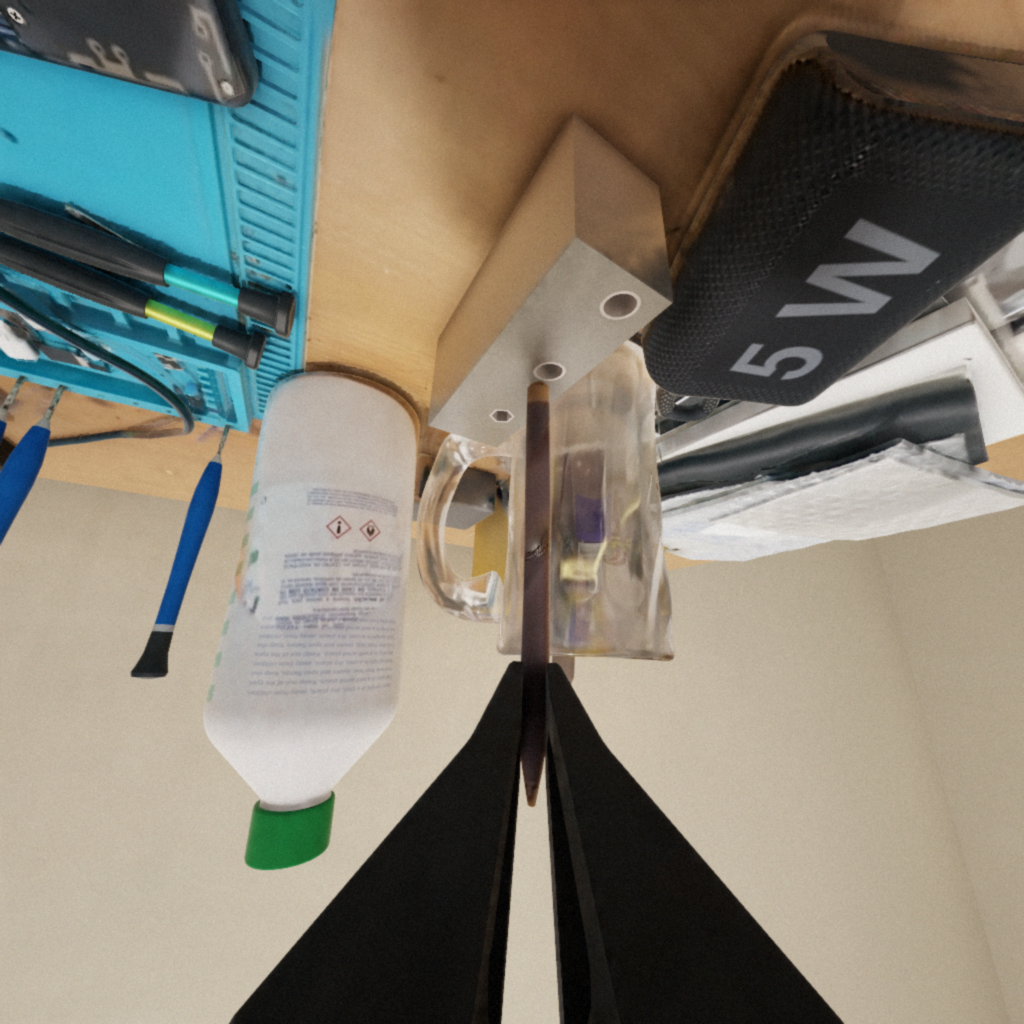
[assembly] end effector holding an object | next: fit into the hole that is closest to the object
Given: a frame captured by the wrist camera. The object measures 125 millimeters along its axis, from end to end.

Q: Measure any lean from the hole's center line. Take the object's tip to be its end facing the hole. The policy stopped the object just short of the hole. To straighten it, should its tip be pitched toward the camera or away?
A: Its tip should be pitched toward the camera.
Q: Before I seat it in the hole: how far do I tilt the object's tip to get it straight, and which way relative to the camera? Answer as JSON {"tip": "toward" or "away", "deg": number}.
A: {"tip": "toward", "deg": 3}
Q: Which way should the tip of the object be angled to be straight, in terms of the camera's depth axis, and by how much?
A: Toward the camera, 3°
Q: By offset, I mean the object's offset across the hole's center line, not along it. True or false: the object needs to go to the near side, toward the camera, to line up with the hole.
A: True
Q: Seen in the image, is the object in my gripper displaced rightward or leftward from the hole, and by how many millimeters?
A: Leftward, 3.8 mm
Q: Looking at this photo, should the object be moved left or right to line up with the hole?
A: It should be moved right.
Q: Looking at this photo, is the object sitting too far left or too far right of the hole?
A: It's sitting too far left.
